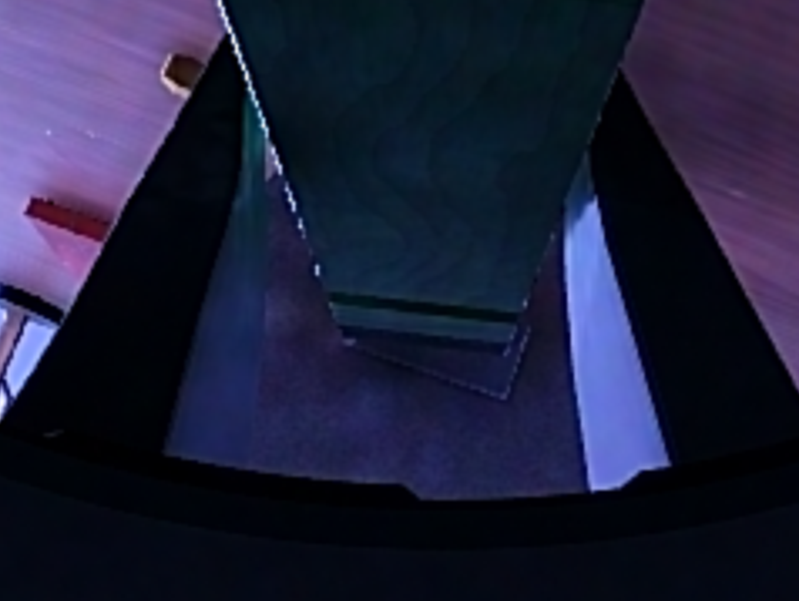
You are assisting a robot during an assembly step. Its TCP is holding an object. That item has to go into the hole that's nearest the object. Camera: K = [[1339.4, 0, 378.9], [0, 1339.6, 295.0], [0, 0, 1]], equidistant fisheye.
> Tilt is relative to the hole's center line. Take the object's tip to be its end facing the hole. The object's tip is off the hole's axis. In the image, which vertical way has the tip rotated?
Up
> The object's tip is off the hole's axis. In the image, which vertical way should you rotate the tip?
Down
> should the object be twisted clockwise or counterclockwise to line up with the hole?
clockwise
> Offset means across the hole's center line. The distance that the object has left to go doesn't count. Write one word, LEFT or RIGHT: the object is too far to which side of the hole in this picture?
LEFT
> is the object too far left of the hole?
yes
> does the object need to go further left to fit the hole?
no
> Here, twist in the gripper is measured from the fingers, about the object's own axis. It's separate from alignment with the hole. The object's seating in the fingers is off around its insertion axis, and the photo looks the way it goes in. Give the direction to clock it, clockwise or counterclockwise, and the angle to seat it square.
counterclockwise, 6°
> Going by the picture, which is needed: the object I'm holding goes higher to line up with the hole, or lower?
lower
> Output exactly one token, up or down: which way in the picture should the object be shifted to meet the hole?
down
